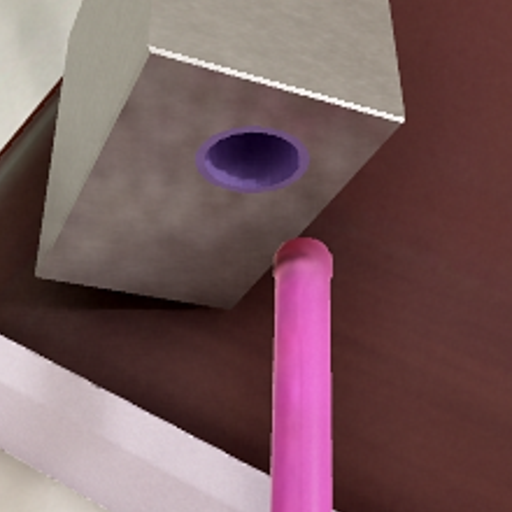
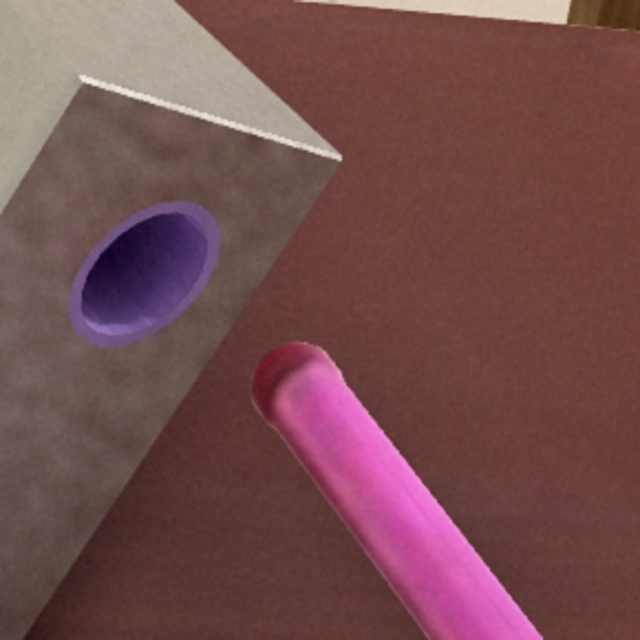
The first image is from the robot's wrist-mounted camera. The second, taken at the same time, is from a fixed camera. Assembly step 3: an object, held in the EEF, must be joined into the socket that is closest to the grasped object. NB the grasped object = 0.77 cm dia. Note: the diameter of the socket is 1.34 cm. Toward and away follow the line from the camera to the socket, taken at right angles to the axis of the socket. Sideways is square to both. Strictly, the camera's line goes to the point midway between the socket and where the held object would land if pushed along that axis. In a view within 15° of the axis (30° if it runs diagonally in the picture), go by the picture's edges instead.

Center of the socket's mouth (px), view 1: [252, 161]
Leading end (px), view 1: [303, 247]
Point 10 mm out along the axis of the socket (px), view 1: [253, 221]
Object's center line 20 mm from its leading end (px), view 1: [301, 393]
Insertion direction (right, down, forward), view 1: [-0.05, -0.82, 0.56]
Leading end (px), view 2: [280, 366]
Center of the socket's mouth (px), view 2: [145, 274]
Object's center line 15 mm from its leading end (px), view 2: [373, 490]
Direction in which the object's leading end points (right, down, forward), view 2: [-0.47, -0.62, 0.63]
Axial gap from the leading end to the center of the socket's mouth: 1.28 cm
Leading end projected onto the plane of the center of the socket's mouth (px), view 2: [199, 280]
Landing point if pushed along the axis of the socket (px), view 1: [299, 169]
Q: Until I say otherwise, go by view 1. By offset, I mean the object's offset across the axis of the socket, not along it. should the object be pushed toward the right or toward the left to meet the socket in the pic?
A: toward the left
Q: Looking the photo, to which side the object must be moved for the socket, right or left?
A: Left
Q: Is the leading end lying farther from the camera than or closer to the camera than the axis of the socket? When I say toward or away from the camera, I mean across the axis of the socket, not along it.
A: Farther
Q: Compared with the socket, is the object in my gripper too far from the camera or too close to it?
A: It's too far from the camera.
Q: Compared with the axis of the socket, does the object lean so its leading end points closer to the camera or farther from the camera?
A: Closer
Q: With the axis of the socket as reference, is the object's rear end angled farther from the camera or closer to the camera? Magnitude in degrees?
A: 5 degrees farther
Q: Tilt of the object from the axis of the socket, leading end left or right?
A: Right
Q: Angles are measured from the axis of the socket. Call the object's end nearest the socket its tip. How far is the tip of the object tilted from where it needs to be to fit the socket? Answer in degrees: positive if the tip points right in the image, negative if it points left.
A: +3°
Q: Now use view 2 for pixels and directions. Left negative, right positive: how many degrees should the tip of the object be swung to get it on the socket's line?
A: -5°
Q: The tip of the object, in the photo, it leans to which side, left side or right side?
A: right
